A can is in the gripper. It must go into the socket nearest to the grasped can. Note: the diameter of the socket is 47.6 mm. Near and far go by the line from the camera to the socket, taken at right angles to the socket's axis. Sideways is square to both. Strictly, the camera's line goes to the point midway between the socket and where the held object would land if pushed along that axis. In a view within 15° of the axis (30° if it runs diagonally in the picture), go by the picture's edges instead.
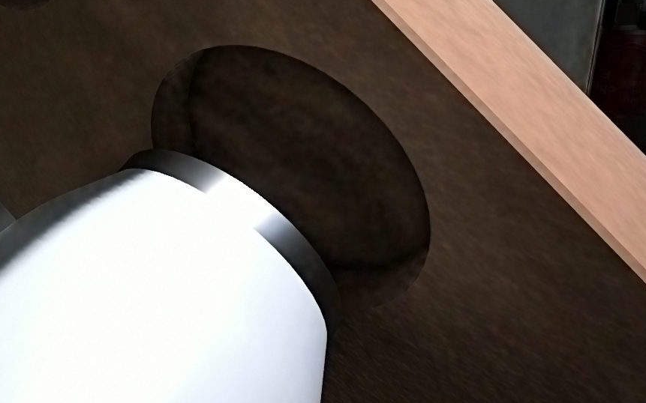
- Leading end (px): (220, 250)
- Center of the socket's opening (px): (266, 191)
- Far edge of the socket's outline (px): (214, 249)
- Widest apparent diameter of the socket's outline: 324 px
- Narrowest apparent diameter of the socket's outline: 209 px
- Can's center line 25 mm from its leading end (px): (114, 386)
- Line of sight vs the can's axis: 66.6°
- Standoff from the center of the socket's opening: 6.6 mm
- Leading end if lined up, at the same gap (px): (242, 217)
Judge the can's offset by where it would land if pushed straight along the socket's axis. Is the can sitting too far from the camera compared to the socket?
Yes
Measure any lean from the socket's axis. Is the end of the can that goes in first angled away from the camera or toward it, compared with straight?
toward
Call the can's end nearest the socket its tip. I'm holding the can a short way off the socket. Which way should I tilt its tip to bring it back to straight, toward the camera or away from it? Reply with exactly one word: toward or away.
away
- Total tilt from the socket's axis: 8.1°
